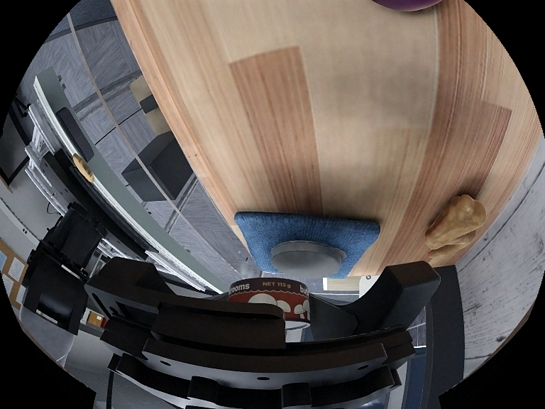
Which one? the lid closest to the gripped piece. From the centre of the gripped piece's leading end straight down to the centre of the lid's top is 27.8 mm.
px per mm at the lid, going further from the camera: 0.4
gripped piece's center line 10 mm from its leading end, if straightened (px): (266, 303)
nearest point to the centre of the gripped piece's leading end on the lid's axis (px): (301, 297)
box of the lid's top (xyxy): [270, 250, 340, 278]
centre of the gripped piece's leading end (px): (268, 291)
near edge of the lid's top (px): (310, 251)
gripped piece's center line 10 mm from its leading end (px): (268, 303)
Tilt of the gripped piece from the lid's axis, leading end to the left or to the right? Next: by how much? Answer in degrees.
left, 11 deg
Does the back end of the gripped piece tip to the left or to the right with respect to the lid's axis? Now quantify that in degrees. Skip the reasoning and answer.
right, 11 deg
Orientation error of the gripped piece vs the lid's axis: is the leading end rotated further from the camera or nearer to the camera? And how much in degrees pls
further, 4 deg
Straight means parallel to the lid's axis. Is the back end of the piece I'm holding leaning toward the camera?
Yes.
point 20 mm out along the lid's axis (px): (302, 288)
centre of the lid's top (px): (305, 267)
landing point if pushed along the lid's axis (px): (274, 262)
